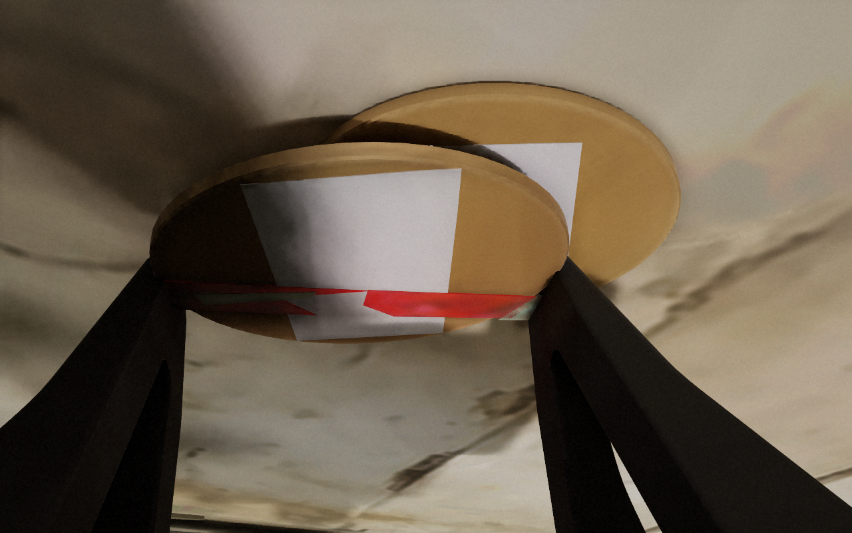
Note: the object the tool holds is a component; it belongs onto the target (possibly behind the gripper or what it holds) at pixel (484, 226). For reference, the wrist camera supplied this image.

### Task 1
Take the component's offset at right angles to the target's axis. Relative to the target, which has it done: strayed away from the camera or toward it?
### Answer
toward
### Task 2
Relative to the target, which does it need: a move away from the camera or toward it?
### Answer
away
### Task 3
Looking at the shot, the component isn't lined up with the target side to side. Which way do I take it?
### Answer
Right
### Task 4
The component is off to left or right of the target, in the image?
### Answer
Left
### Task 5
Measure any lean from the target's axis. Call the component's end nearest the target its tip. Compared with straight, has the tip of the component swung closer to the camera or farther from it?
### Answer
closer
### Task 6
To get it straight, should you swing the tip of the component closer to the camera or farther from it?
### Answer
farther
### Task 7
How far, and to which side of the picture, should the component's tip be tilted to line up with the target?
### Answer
4.8° to the right
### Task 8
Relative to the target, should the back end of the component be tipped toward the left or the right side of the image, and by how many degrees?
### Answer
Toward the left side, 4.8 degrees
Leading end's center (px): (364, 259)
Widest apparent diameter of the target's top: 388 px
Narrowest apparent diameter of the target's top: 213 px
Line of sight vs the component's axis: 63.5°
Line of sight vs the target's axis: 57.2°
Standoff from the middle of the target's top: 8.4 mm
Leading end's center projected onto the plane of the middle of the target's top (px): (367, 208)
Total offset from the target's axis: 17.6 mm
